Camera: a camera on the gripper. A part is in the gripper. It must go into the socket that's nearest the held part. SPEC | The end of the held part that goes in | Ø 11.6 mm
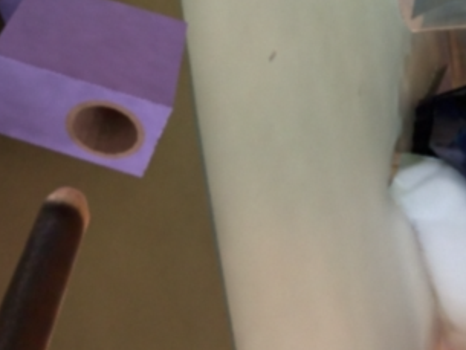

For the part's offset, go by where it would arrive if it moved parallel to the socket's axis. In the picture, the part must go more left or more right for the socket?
More right

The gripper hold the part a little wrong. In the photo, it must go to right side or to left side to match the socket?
Right side

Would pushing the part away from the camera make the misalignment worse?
Yes

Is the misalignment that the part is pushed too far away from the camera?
Yes

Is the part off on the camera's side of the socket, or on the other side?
the other side
